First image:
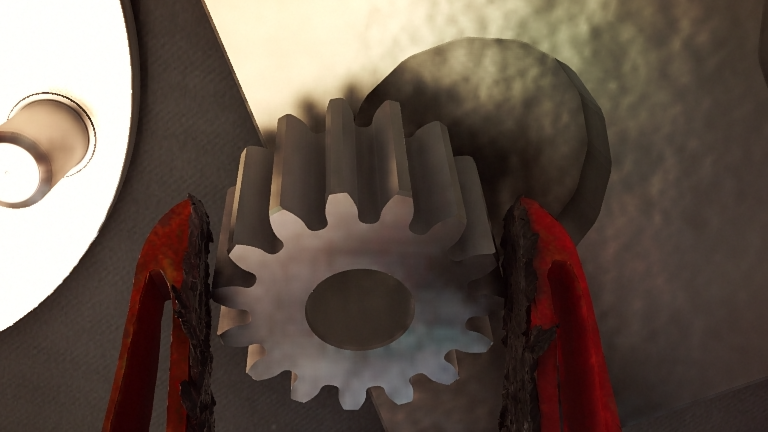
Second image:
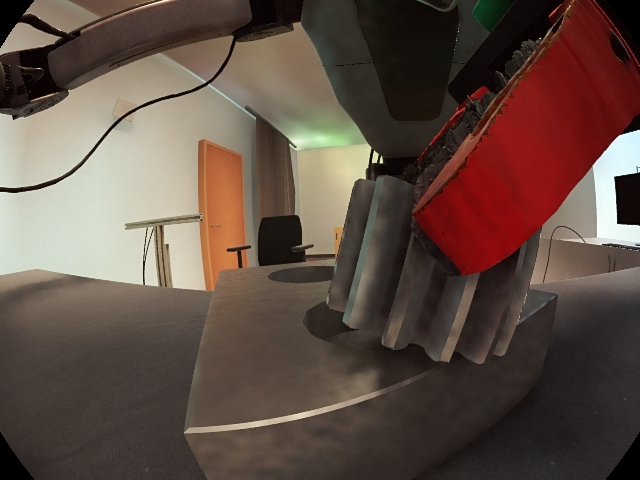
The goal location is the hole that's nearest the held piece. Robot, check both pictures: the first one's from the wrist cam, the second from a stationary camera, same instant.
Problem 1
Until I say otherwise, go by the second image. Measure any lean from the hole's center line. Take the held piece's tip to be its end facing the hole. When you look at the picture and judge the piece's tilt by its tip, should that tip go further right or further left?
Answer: The tip should go further right.
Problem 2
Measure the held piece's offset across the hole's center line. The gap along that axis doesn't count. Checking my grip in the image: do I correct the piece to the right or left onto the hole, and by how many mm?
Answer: Left, 9.7 mm
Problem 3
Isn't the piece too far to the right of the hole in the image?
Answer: Yes
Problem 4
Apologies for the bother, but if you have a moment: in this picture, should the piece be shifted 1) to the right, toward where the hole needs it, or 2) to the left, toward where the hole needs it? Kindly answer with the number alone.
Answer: 2
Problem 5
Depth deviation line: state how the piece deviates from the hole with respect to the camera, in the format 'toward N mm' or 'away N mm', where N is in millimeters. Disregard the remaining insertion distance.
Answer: toward 19.2 mm
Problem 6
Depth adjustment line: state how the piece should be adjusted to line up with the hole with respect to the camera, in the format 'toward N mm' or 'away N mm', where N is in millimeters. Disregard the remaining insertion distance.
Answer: away 19.2 mm
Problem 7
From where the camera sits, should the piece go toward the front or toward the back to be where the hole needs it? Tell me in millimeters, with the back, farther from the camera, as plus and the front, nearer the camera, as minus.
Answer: +19.2 mm
